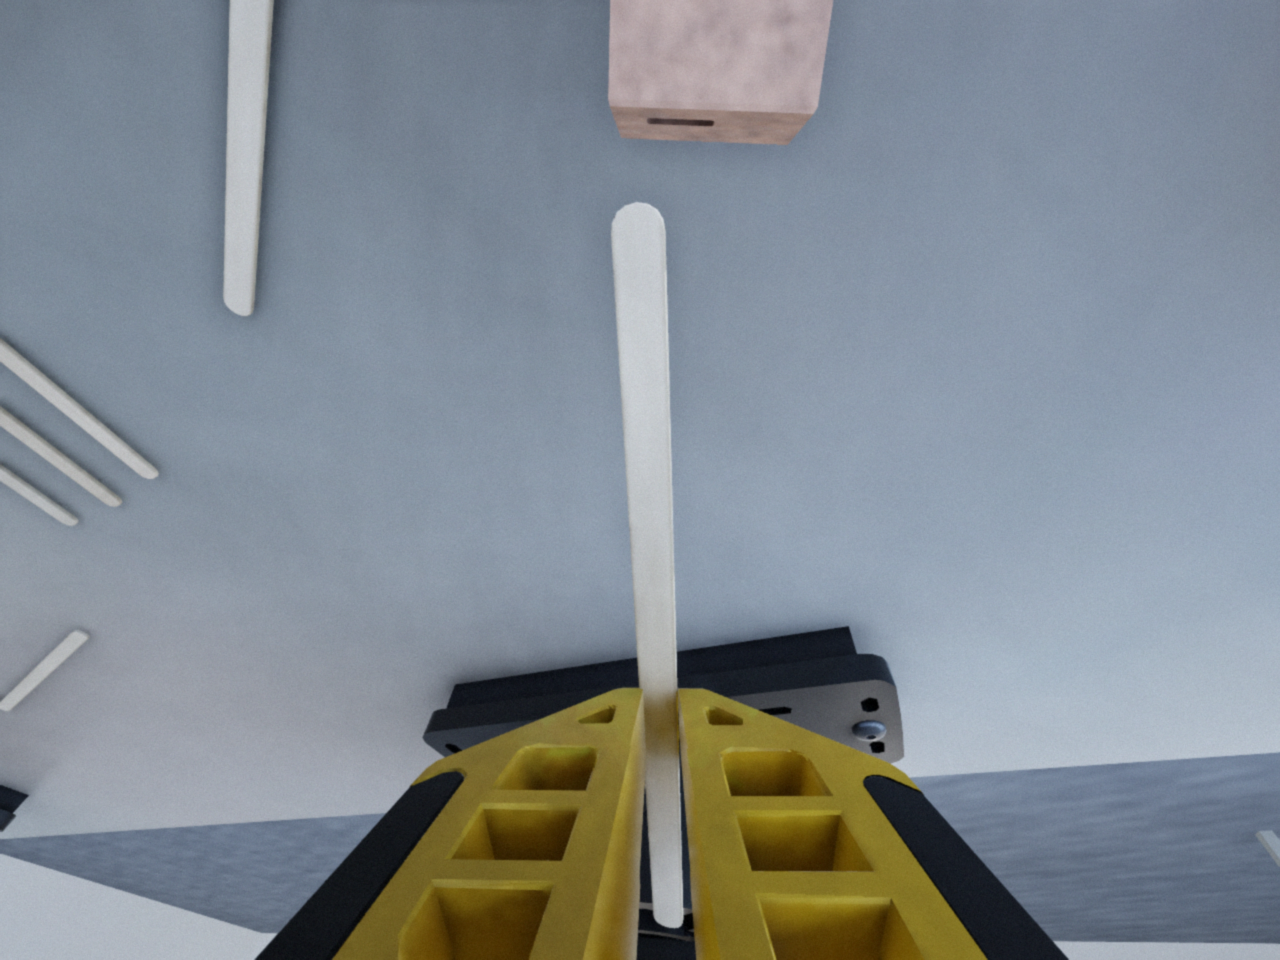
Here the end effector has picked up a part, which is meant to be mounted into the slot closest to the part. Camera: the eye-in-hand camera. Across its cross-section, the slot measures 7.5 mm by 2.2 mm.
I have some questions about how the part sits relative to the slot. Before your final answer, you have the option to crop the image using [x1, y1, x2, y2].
[320, 40, 820, 540]
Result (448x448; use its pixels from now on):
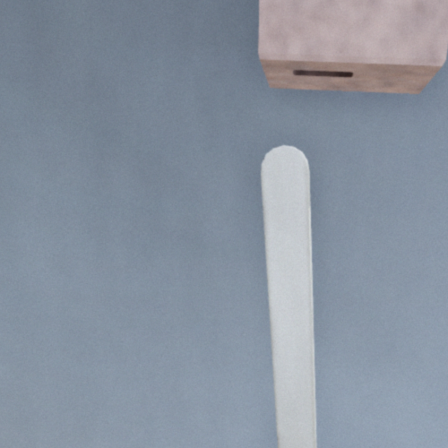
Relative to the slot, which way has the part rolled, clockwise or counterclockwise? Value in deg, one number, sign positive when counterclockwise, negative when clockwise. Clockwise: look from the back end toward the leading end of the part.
9
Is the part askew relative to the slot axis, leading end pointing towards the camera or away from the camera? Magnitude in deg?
0°
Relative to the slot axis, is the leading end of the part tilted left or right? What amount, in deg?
5° left
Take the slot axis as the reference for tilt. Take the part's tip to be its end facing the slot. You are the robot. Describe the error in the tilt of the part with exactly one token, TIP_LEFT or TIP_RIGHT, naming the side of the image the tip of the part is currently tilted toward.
TIP_LEFT
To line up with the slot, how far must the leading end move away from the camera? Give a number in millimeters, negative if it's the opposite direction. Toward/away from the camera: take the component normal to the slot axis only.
0.1
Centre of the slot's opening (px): (322, 73)
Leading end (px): (283, 145)
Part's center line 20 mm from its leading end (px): (290, 299)
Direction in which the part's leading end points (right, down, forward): [-0.05, -0.93, -0.37]
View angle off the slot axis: 76°
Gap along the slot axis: 8.1 mm
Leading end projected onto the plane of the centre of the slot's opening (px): (286, 71)
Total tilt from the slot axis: 5°
